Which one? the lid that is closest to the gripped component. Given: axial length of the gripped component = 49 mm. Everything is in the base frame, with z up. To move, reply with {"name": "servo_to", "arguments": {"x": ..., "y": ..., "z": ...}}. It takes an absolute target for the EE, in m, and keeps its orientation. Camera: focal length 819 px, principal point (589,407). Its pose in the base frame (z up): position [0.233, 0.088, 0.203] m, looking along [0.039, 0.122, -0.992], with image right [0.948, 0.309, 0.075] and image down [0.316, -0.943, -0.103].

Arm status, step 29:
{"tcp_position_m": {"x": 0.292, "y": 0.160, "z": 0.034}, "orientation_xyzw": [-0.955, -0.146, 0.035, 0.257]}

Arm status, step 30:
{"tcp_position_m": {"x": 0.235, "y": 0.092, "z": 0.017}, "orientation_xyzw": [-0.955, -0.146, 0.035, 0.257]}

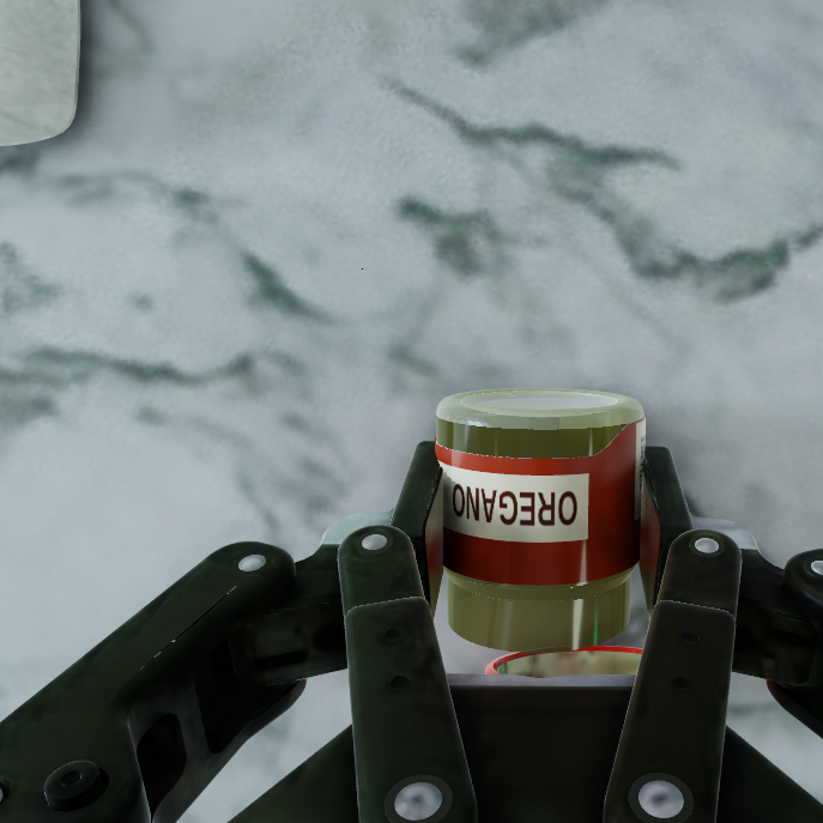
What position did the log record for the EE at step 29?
{"x": 0.292, "y": 0.160, "z": 0.034}
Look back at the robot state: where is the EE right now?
{"x": 0.235, "y": 0.092, "z": 0.017}
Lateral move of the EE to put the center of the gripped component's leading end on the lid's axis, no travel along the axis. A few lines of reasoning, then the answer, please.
Now at {"x": 0.235, "y": 0.092, "z": 0.017}
Move by {"x": 0.010, "y": 0.003, "z": 0.005}
x: 0.235 + 0.010 = 0.245
y: 0.092 + 0.003 = 0.095
z: 0.017 + 0.005 = 0.022
So: {"name": "servo_to", "arguments": {"x": 0.245, "y": 0.095, "z": 0.022}}
